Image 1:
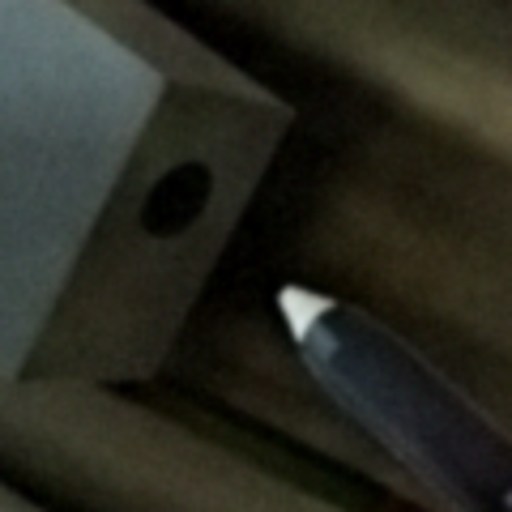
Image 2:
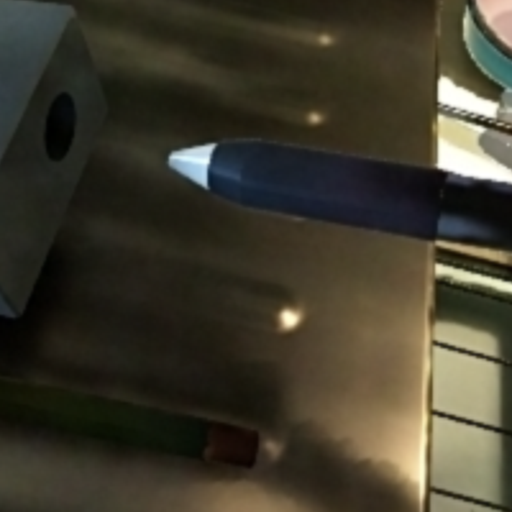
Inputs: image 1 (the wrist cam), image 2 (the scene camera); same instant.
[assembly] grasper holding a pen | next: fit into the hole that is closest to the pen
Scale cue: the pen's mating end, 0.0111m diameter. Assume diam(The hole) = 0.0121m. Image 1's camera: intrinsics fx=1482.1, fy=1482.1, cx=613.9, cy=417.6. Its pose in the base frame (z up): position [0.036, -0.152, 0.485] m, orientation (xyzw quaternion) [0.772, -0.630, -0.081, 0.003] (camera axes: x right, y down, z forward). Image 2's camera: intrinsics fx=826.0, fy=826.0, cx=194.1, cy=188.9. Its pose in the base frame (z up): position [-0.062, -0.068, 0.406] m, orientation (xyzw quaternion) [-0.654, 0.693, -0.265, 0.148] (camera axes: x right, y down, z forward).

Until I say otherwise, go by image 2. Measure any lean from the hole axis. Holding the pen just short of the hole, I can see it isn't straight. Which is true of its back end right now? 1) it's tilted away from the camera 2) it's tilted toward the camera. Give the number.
2

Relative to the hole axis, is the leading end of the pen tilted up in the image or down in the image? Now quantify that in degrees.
0 degrees

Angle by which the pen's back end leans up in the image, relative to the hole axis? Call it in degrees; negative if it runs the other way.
0

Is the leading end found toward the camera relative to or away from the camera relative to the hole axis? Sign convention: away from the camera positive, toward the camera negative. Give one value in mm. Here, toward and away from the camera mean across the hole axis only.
1
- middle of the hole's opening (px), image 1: (177, 200)
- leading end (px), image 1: (286, 293)
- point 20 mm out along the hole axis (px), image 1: (283, 281)
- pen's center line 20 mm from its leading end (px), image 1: (387, 386)
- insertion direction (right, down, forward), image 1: [-0.77, -0.57, 0.29]
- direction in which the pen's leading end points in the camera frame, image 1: [-0.72, -0.61, 0.33]
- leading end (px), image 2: (170, 159)
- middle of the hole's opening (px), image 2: (60, 127)
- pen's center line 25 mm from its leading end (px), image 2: (318, 184)
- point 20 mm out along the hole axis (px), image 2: (171, 145)
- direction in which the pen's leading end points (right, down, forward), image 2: [-0.93, -0.17, 0.33]
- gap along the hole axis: 20 mm
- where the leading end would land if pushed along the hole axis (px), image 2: (60, 141)
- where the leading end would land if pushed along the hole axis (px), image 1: (181, 211)
